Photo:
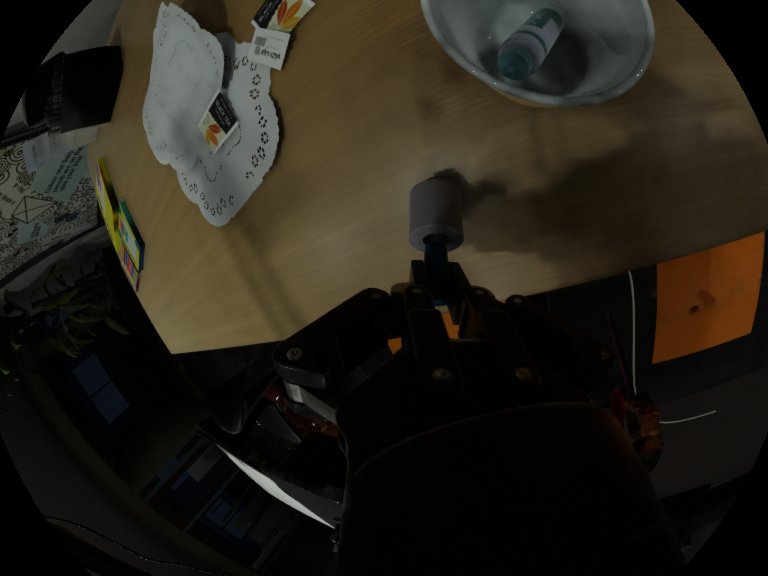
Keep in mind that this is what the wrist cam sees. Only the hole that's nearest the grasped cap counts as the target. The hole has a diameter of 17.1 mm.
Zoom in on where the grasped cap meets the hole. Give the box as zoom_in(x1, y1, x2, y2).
zoom_in(360, 210, 490, 340)
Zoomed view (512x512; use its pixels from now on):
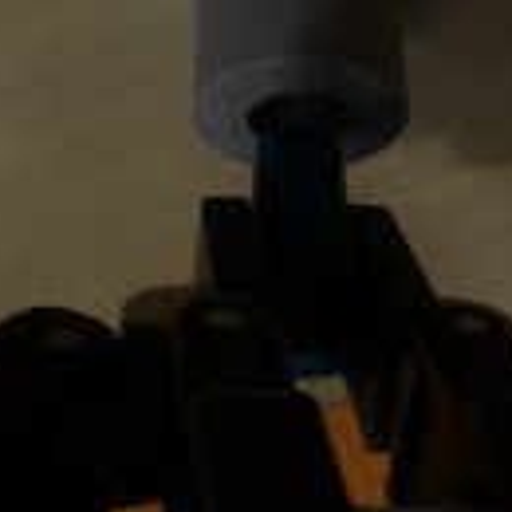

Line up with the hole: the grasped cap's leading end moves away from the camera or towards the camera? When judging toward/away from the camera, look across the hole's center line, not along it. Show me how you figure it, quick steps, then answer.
Leading end at x=298, y=145, hole at x=300, y=120
Gap along the axis ≈ 5.7 mm
Pushed straight in, it lands at x=298, y=114
Its miss has a component of 6.4 px towards the camera
Scale that way ≈ 3.22 px/mm
Offset = 6.4 / 3.22 = 2.0 mm
Answer: away

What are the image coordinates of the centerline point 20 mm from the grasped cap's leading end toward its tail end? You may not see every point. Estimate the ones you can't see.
x=299, y=263

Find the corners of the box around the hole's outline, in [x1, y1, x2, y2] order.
[247, 92, 353, 146]

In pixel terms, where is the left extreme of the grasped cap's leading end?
x=254, y=145

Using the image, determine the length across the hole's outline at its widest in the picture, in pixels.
106

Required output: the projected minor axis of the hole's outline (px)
54

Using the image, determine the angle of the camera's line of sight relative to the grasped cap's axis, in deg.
62

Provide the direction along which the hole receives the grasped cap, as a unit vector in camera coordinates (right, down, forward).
[0.06, -0.93, 0.36]

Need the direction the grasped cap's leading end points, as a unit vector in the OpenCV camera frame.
[0.07, -0.94, 0.34]

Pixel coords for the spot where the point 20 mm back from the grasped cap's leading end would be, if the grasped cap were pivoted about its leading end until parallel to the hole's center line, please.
x=300, y=262

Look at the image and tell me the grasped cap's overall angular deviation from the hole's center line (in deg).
1
